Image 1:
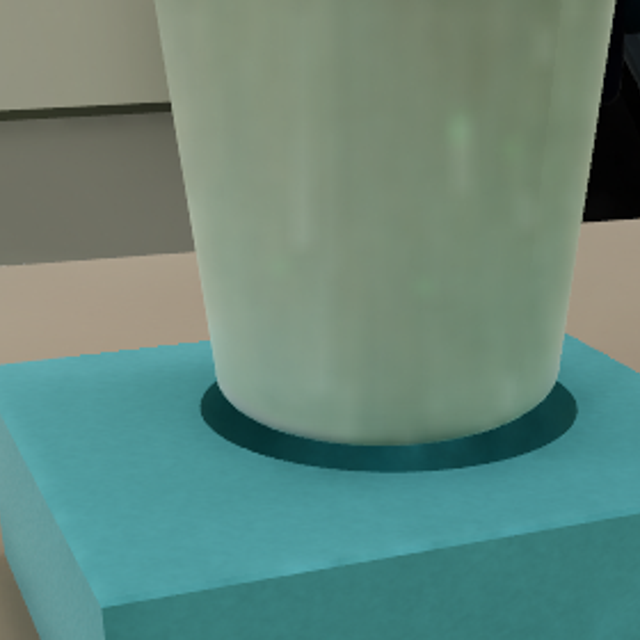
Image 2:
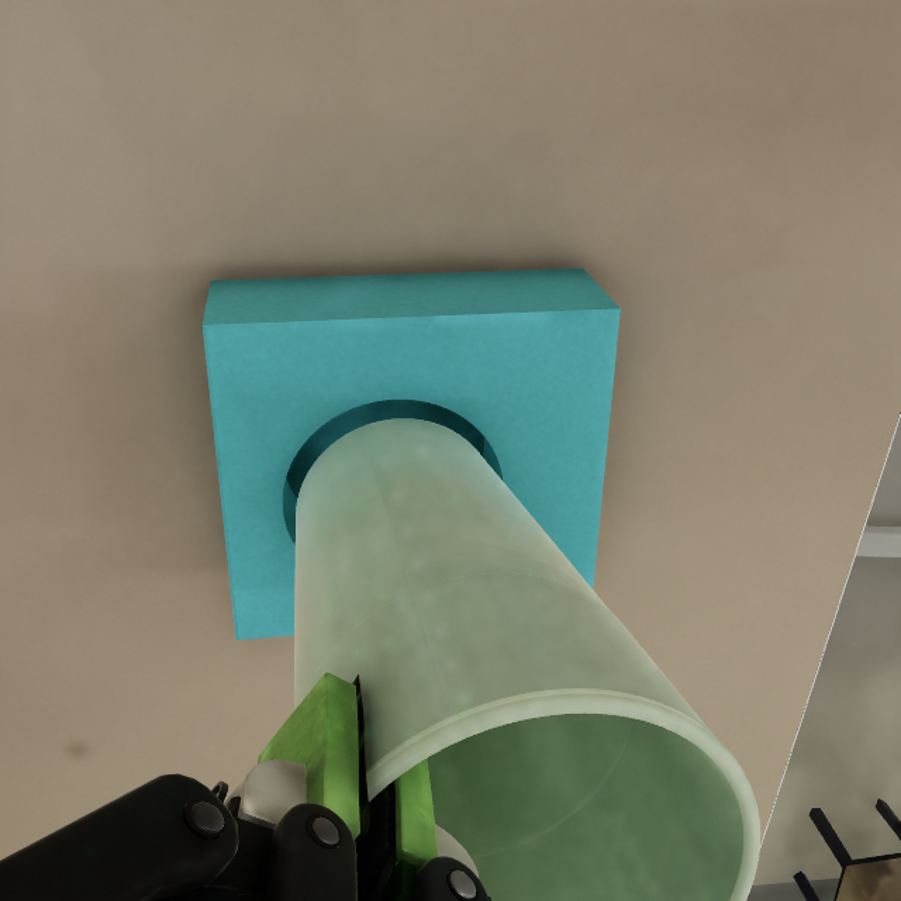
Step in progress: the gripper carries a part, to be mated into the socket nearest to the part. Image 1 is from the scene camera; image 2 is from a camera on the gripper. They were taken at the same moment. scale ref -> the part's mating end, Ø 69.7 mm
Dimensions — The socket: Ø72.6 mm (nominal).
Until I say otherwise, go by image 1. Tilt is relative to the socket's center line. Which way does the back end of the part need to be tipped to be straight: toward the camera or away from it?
The back end needs to be tipped away from the camera.
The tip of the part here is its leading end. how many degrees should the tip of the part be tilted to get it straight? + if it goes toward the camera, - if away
+5°
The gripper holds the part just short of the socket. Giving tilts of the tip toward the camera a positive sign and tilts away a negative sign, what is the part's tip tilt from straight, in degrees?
-5°
